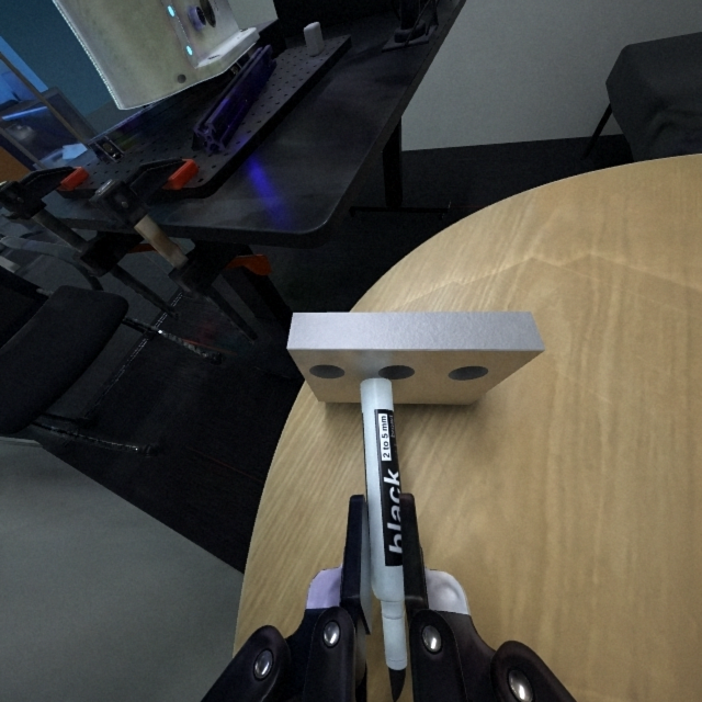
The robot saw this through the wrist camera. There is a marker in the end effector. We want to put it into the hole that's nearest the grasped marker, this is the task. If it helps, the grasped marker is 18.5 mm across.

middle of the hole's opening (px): (396, 372)
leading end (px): (375, 383)
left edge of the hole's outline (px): (378, 373)
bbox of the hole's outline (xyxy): [378, 365, 414, 379]
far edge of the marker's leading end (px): (376, 388)
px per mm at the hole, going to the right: 1.8
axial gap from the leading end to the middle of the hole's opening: 3.7 mm
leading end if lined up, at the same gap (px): (396, 378)
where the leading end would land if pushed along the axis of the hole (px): (375, 377)

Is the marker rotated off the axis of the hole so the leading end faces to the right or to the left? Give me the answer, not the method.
left

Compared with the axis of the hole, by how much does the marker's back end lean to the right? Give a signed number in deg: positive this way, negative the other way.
+3

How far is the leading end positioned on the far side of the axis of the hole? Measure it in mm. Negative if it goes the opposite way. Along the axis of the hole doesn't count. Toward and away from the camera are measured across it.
+6.5

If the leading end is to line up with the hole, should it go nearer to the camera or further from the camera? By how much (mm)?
6.5 mm nearer

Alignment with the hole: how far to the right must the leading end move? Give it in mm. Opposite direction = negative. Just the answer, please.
+12.1

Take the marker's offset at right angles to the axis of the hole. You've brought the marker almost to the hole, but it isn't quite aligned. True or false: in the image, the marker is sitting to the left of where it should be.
True
